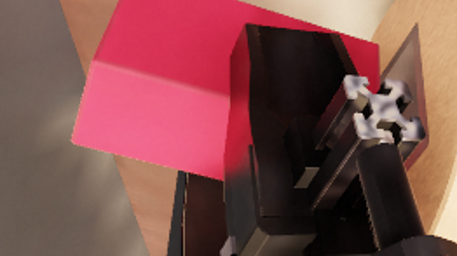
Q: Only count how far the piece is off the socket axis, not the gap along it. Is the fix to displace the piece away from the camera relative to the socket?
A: No

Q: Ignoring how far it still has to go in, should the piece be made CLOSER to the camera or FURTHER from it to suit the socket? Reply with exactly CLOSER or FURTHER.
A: CLOSER

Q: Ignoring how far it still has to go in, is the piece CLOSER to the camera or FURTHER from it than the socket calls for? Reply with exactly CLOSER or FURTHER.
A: FURTHER

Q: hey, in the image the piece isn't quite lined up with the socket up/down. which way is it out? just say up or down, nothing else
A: down

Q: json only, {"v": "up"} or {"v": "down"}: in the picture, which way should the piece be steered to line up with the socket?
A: {"v": "up"}
